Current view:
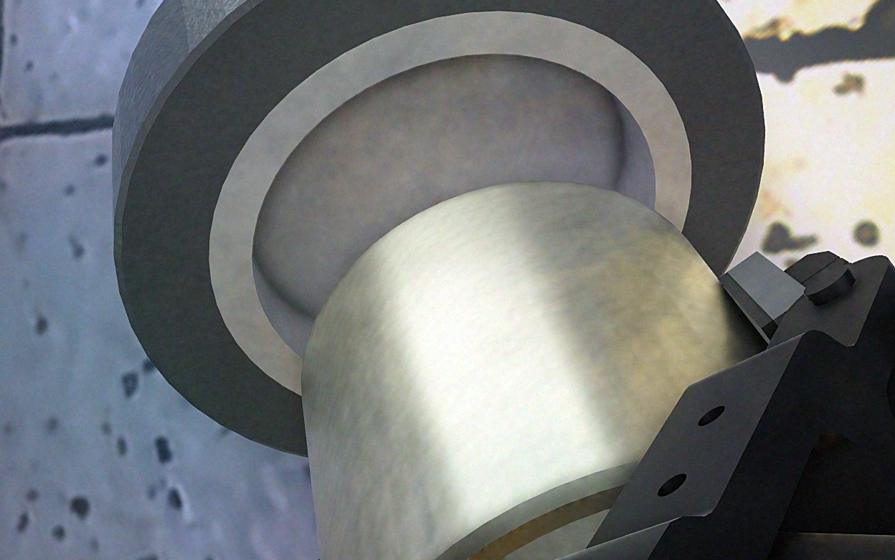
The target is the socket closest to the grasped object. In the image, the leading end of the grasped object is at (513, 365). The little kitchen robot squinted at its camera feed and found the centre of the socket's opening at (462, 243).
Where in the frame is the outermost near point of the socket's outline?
(387, 77)
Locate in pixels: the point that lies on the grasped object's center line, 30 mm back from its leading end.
(566, 495)
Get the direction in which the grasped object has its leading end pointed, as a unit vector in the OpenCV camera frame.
[-0.20, -0.53, 0.83]
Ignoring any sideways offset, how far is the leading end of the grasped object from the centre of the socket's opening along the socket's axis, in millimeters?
18 mm
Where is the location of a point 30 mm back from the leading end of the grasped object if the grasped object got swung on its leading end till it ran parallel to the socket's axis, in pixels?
(578, 510)
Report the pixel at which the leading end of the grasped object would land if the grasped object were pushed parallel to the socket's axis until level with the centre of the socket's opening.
(482, 297)
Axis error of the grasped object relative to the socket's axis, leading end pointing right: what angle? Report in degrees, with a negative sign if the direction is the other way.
1
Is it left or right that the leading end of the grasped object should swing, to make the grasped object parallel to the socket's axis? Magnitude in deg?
left, 1°
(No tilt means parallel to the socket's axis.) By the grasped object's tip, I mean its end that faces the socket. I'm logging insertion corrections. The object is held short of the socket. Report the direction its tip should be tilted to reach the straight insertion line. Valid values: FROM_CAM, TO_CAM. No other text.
TO_CAM
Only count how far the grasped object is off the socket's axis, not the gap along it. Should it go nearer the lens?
Yes
